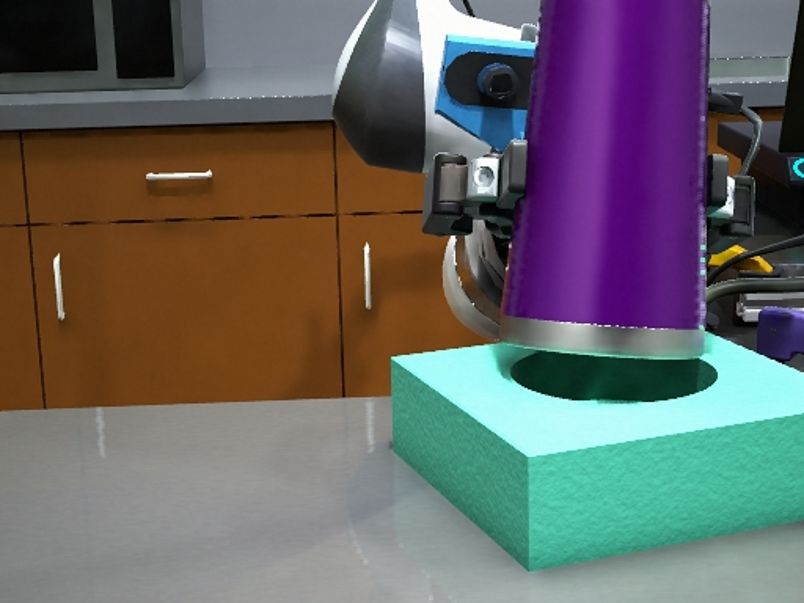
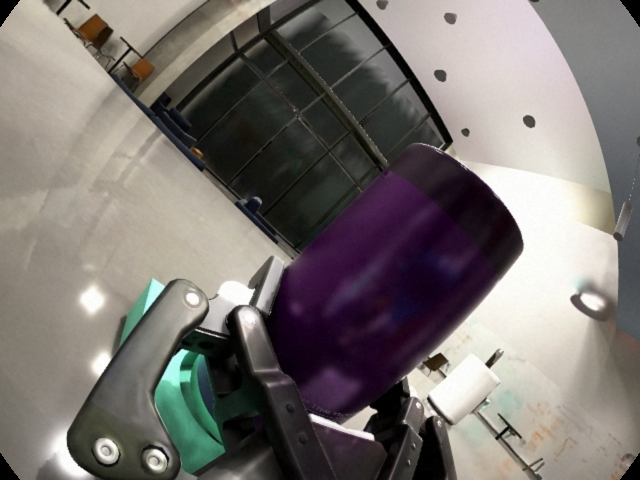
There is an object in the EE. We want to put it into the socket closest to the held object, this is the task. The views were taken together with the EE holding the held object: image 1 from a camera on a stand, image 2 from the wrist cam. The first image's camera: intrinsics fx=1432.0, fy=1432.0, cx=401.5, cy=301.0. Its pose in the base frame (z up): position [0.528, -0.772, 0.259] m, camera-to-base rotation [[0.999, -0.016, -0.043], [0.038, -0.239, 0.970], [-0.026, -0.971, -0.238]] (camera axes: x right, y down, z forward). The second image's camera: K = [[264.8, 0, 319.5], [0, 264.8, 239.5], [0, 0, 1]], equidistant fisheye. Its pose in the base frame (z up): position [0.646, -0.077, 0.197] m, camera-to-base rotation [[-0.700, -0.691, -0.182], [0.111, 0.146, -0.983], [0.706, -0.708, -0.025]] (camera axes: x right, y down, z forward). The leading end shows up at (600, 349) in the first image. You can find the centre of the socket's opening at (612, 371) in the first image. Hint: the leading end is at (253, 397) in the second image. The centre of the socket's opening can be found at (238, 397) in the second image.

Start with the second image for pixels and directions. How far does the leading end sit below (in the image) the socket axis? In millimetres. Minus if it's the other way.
6
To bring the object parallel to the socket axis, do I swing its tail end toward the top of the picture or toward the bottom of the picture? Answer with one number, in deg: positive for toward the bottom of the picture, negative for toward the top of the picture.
-1
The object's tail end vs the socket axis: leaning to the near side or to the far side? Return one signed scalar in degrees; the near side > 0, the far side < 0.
12
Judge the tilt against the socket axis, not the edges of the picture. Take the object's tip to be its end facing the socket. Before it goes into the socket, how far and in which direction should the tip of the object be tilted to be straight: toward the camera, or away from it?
12° toward the camera
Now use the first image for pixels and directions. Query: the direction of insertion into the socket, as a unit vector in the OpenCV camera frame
[0.03, 0.97, 0.24]
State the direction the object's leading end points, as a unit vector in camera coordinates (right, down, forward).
[-0.06, 1.00, 0.05]
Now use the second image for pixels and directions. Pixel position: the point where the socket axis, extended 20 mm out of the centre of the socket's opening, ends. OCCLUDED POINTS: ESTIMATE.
(258, 381)
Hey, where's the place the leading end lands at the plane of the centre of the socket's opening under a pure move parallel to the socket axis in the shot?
(244, 404)
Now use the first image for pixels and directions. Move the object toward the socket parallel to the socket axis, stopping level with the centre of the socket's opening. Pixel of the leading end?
(600, 370)
